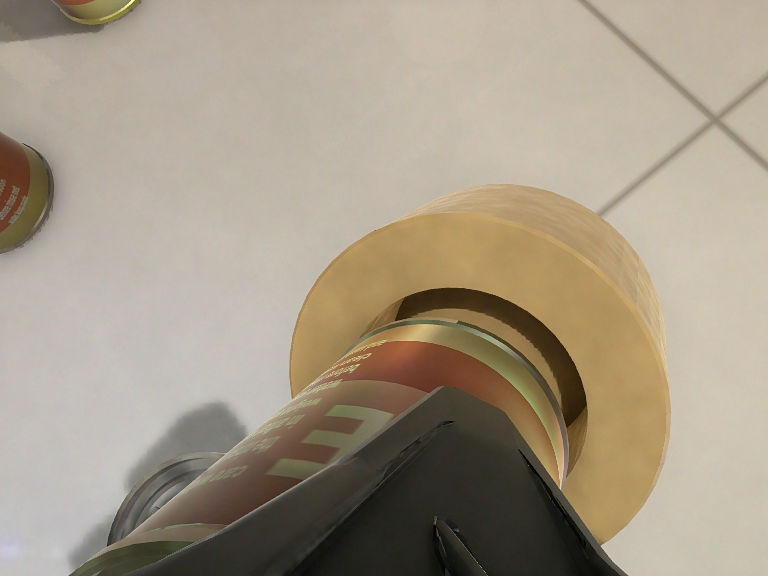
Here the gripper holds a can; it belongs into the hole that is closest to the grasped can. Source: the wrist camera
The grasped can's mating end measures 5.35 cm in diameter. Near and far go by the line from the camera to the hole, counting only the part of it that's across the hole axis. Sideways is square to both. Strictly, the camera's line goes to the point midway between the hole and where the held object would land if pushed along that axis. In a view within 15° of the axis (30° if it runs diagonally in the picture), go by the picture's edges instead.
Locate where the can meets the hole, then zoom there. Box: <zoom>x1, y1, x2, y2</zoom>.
<zoom>260, 150, 670, 560</zoom>
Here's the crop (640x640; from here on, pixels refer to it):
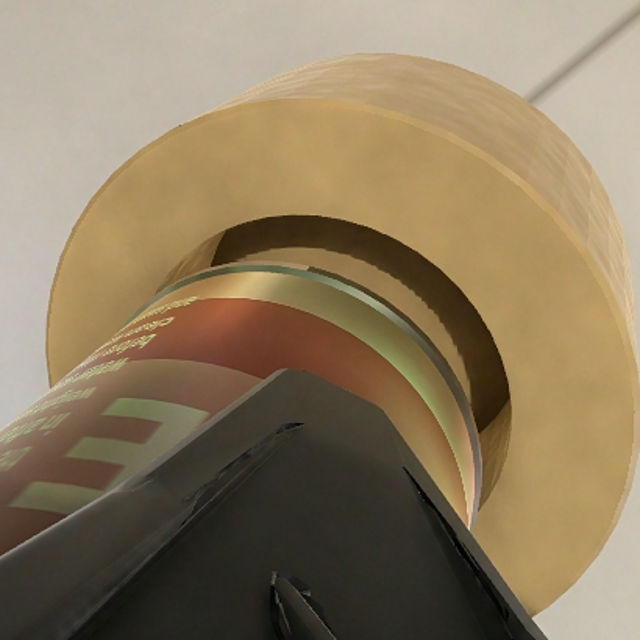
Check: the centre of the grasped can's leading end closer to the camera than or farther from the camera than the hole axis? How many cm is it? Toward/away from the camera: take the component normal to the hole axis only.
0.3 cm farther
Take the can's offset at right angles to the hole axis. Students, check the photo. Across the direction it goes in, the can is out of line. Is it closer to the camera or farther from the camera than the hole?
Farther
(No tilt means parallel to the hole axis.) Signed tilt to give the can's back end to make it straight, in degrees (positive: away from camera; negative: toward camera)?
+4°
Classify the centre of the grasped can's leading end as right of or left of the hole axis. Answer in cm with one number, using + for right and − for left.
0.0
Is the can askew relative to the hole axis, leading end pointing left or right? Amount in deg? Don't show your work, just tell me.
0°
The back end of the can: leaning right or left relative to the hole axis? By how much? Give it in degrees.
0°
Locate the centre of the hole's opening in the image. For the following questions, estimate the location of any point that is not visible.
(312, 398)
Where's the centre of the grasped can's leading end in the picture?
(277, 451)
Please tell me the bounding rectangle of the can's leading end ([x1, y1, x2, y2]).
[95, 260, 481, 630]
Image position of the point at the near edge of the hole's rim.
(404, 243)
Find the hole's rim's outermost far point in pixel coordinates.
(232, 532)
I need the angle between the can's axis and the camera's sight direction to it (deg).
29
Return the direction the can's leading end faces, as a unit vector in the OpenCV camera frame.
[0.32, -0.22, 0.92]
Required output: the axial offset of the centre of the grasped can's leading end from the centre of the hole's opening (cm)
1.3
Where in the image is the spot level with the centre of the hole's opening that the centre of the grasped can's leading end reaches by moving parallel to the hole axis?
(301, 410)
